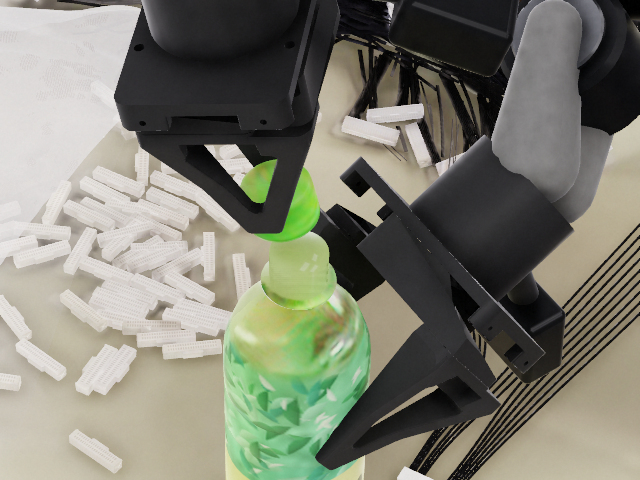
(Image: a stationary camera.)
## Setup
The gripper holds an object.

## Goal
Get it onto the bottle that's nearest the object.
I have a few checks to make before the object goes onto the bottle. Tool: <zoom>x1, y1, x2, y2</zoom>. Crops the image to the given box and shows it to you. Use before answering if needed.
<zoom>230, 150, 370, 290</zoom>
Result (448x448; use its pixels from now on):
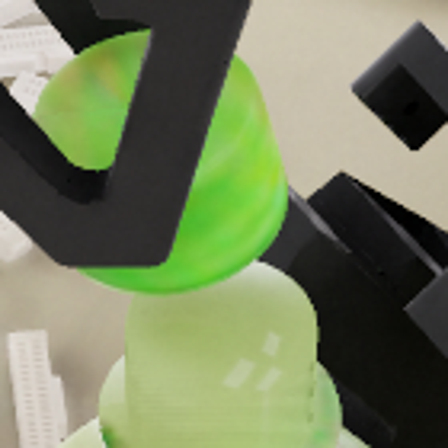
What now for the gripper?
Tilt the object's tail end 11° to the right, pivoting on its lower end. Shift the object 6.7 mm to the right and 12.4 mm toward the viewer. Then push it straight on.
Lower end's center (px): (172, 212)
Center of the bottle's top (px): (221, 325)
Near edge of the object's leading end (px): (167, 298)
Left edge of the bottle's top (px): (124, 321)
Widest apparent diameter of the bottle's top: 192 px
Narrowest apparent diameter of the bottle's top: 142 px
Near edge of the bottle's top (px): (218, 398)
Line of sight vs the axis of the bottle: 42°
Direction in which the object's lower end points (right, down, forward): [0.16, 0.69, 0.70]
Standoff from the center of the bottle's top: 7.2 mm
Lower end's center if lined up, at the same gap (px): (223, 286)
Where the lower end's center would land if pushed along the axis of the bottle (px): (170, 251)
